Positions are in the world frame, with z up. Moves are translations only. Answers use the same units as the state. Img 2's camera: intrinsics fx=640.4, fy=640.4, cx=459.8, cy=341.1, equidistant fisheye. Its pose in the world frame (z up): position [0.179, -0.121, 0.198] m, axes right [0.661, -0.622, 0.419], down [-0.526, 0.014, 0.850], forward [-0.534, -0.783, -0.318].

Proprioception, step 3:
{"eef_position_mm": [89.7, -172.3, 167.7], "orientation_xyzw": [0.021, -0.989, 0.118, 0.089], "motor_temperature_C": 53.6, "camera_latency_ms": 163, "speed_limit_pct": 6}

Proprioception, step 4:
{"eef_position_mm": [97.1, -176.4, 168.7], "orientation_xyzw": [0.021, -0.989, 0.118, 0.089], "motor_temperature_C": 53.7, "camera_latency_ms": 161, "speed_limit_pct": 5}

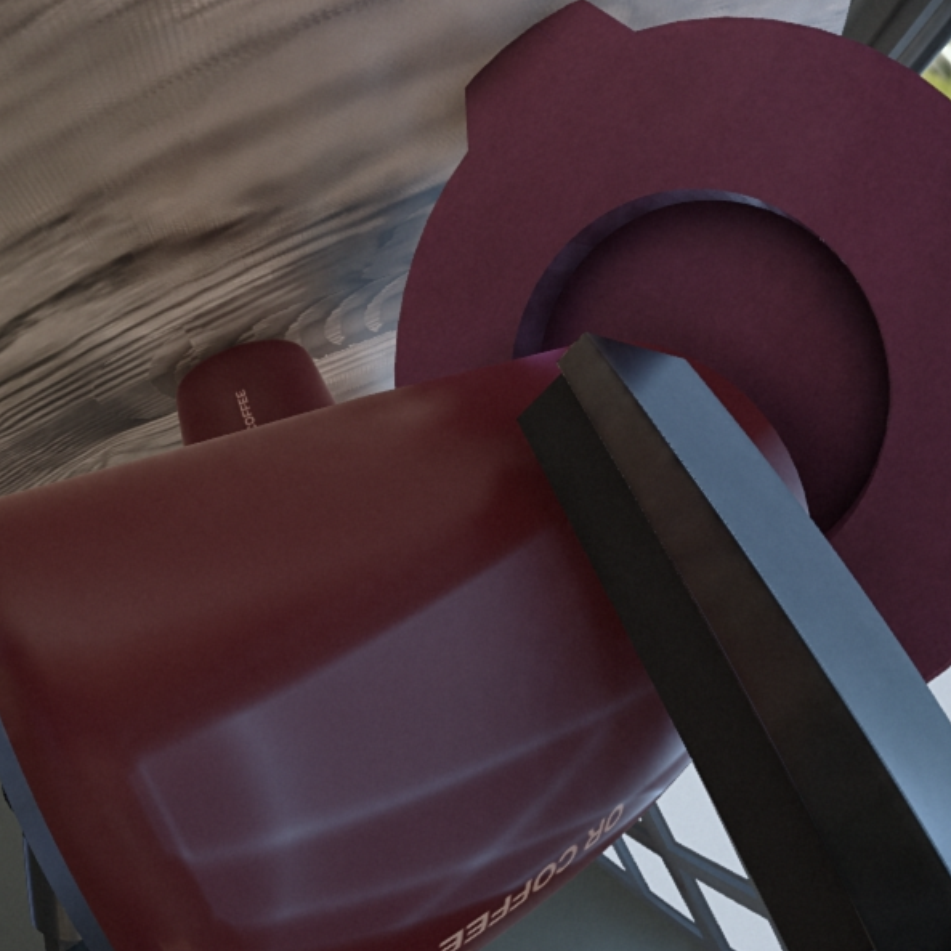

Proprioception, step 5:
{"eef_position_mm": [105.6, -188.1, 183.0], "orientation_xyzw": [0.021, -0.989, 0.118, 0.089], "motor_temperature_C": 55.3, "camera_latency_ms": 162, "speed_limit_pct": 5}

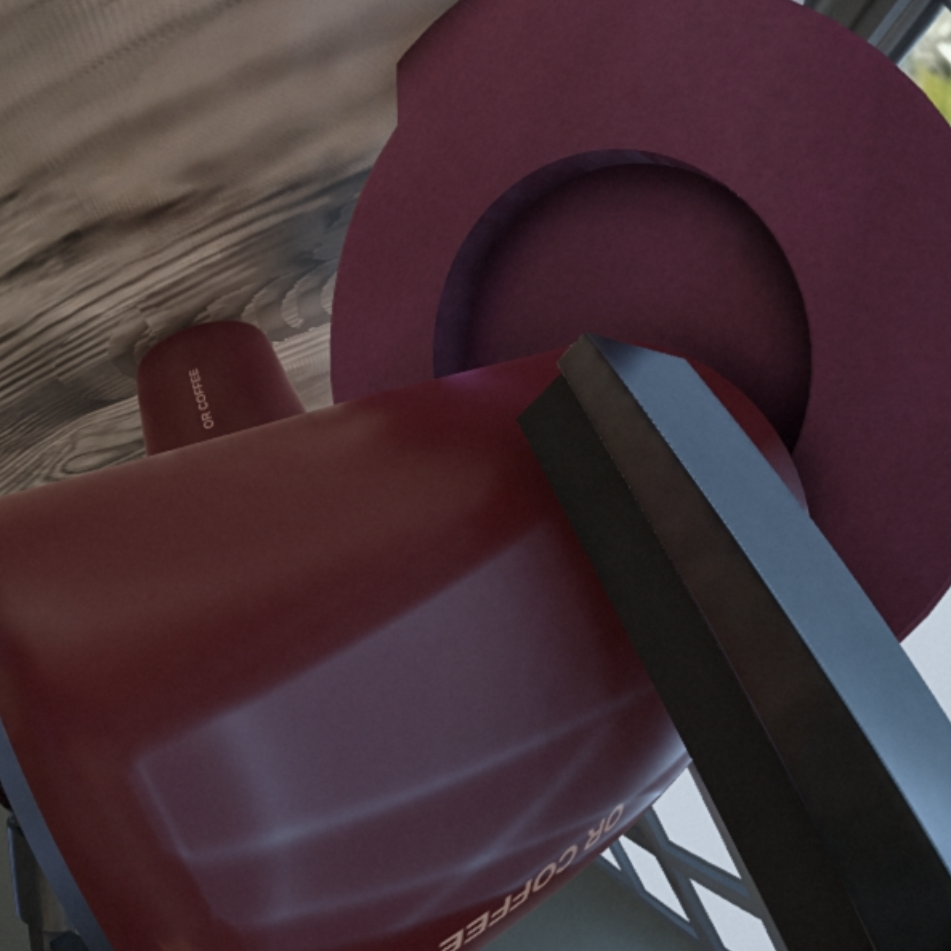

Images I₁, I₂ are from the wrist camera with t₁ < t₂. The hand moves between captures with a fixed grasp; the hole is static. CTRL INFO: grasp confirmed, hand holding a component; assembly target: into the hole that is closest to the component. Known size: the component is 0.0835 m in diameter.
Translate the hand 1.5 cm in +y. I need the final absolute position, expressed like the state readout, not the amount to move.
[105.6, -173.1, 183.0]

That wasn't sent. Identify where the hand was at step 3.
[89.7, -172.3, 167.7]

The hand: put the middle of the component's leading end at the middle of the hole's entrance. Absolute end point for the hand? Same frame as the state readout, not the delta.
[121.0, -189.9, 148.5]
